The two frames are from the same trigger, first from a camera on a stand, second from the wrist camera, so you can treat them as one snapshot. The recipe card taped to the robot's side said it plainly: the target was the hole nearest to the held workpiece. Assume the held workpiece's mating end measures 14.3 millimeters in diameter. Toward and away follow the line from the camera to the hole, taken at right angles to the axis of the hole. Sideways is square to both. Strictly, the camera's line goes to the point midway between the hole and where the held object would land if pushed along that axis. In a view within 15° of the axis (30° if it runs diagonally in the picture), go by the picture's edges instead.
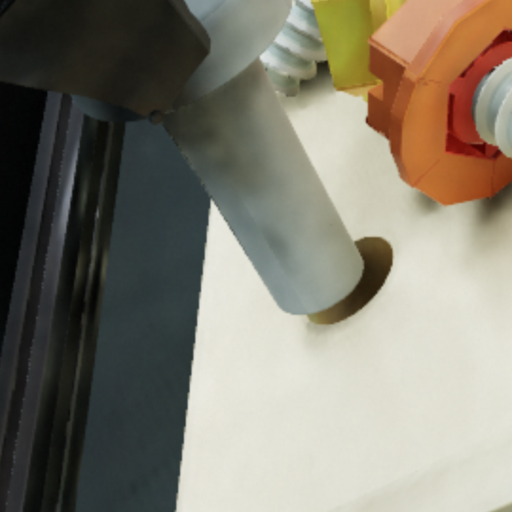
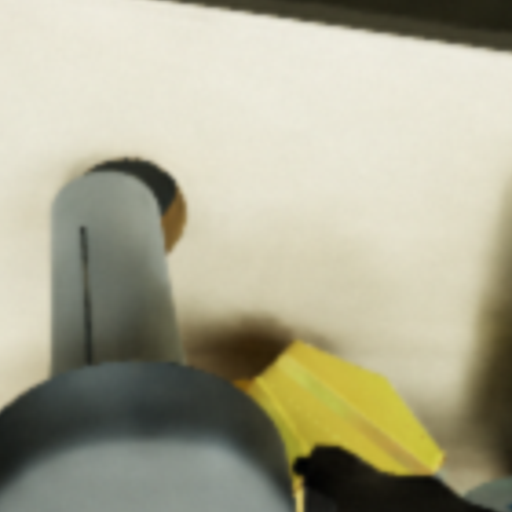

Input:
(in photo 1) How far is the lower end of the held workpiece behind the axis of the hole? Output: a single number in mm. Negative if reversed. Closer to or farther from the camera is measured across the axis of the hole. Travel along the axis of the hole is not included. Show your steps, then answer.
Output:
Photo 1: leading end at (319, 282), hole at (348, 280)
Photo 2: leading end at (103, 213), hole at (125, 215)
Let g be the gap along the axis, d the offset away from photo 1's camera, and s the offset to the right in photo 1
s ≈ -3.1 mm
In photo 1 it looks 2.7 mm out along the axis: 0.84 g + 0.54 d = 2.7
In photo 2 it looks -2.7 mm across the axis (right is positive): 0.98 d + 0.21 s = -2.7
Solving: g = 4.6 mm, d = -2.1 mm
So: -2.1
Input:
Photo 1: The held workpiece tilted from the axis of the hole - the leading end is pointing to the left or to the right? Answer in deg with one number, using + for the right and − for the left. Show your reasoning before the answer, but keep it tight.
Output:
Leading end at (319, 282)
30 mm back along its center line: (230, 127)
If it were straight, that would be at (188, 151)
The difference has a component of 47.0 px to the right
At about 7.3 px/mm, that's 47.0 / 7.3 = 6.4 mm
Its rear end leans asin(6.4 / 30) = 12° that way, so its leading end points to the left
So: -12
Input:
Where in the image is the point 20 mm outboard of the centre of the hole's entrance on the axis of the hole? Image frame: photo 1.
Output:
(264, 195)
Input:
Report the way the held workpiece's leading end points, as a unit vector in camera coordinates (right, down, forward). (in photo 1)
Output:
[0.45, 0.70, 0.56]
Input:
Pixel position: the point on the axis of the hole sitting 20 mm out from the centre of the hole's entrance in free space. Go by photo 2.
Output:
(136, 282)
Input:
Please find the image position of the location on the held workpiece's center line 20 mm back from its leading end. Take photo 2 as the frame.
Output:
(113, 316)
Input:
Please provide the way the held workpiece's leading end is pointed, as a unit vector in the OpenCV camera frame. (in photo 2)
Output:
[-0.04, -0.52, 0.86]
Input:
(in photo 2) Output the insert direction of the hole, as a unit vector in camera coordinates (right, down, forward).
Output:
[-0.04, -0.31, 0.95]
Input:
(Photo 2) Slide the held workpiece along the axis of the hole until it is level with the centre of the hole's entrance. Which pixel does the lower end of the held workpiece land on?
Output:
(102, 200)
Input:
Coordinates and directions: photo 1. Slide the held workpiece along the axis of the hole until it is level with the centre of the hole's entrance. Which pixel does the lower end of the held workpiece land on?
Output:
(338, 300)
